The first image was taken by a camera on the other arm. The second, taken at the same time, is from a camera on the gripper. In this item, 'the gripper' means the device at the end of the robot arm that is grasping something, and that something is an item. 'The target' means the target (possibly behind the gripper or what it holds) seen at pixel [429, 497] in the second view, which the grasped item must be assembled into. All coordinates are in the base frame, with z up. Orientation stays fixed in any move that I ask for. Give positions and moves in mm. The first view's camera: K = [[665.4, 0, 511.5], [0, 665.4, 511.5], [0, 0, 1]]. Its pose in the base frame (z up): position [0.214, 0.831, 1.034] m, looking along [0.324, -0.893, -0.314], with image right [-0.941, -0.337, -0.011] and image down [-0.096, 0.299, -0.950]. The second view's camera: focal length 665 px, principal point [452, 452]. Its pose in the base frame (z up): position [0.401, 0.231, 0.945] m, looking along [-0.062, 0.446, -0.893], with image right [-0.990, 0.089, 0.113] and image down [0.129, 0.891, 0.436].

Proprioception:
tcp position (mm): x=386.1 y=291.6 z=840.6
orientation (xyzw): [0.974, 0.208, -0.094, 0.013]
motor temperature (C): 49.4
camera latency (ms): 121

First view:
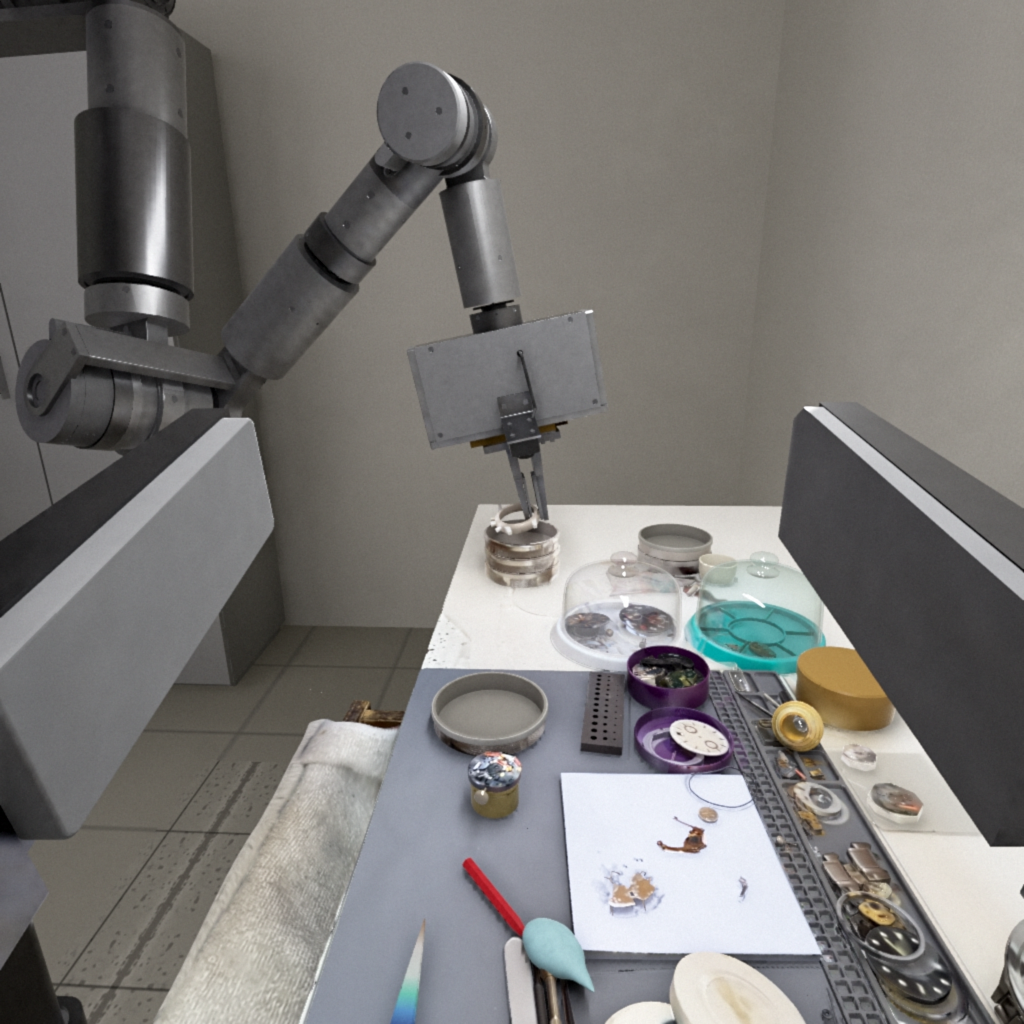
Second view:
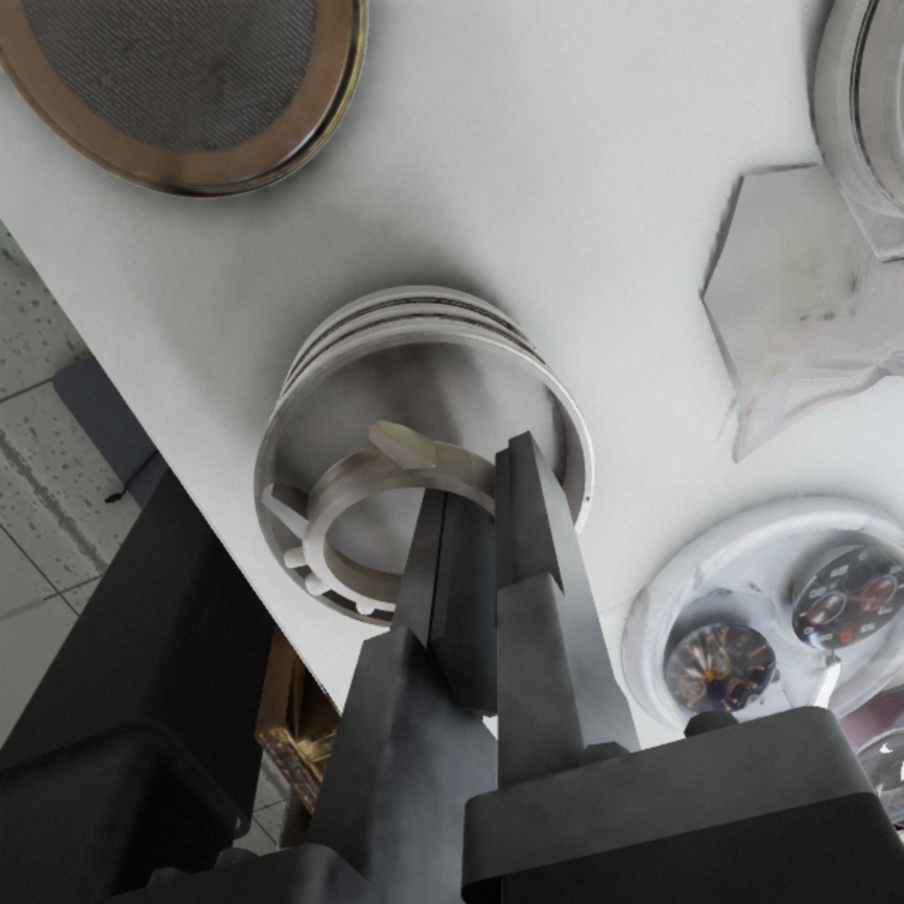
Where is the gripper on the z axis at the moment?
840.6
